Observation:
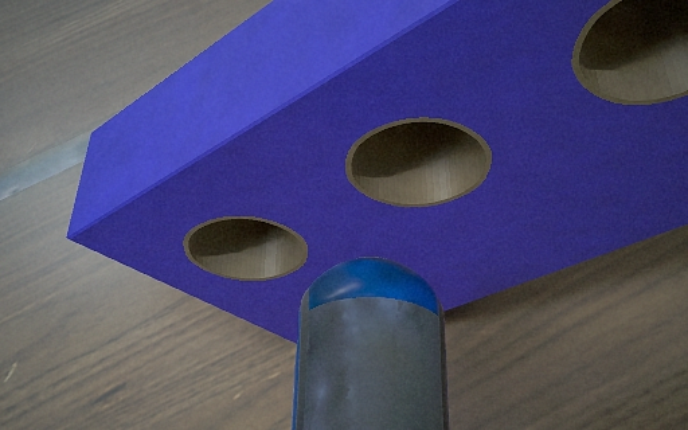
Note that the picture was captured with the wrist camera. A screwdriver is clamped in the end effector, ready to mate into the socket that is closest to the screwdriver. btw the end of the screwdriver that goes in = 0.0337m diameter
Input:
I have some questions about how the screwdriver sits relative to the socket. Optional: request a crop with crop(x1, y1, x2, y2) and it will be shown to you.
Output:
crop(210, 30, 610, 430)
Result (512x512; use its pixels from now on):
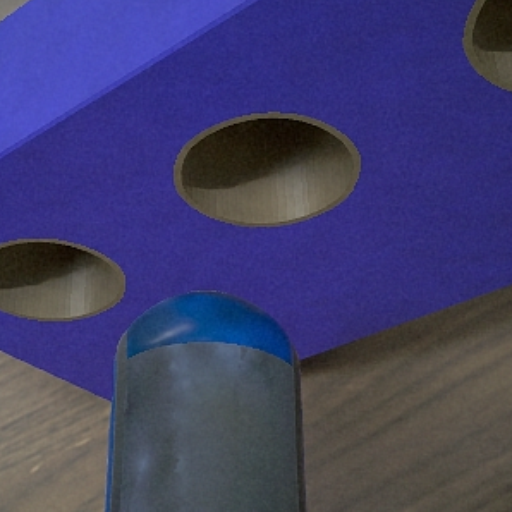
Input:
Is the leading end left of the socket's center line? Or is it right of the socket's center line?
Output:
Left
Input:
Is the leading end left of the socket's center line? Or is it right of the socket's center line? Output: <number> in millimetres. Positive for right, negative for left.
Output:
-12.7
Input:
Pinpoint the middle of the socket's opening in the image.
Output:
(266, 174)
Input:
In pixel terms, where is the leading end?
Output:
(205, 306)
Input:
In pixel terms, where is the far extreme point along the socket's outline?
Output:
(266, 223)
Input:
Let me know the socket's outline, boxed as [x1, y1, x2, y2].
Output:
[181, 117, 353, 223]
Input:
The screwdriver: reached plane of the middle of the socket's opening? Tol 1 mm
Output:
No
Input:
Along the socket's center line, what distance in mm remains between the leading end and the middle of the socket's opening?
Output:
31.1 mm
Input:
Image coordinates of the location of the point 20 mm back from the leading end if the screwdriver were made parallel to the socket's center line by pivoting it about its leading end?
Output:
(206, 405)
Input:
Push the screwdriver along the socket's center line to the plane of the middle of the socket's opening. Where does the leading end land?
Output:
(203, 174)
